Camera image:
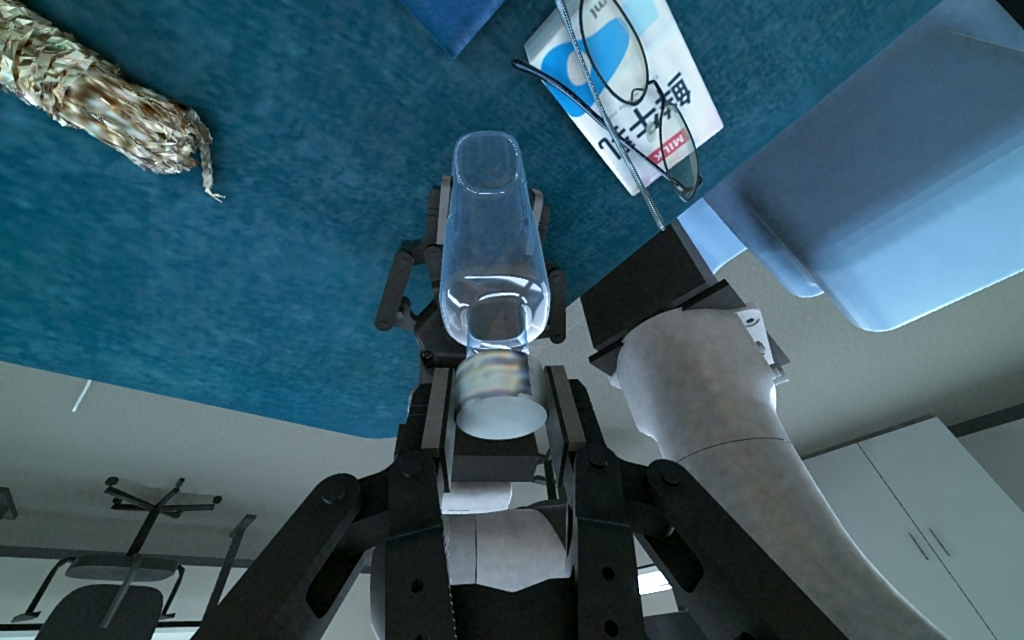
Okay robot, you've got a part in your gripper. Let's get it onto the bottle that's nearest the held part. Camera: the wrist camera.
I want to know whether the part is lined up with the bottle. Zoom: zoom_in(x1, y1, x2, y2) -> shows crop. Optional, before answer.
zoom_in(400, 300, 530, 430)
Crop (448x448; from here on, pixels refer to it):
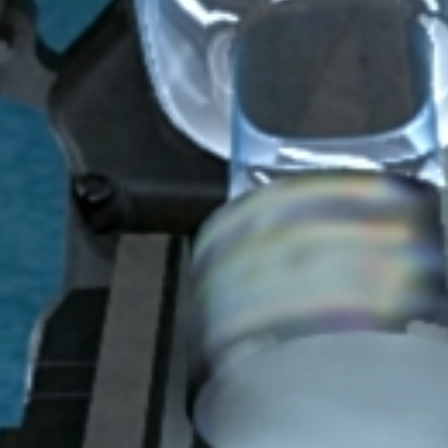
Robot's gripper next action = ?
Move the part 2.9 mm away from the camera. Then guide it straight on.
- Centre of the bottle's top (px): (339, 215)
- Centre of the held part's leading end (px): (344, 261)
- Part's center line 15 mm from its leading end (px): (350, 385)
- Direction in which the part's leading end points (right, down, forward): [-0.07, -0.75, 0.65]
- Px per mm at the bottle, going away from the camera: 5.0
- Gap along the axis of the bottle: 8.3 mm
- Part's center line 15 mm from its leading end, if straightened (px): (350, 383)
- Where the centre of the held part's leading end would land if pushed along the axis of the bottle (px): (341, 200)
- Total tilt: 1°
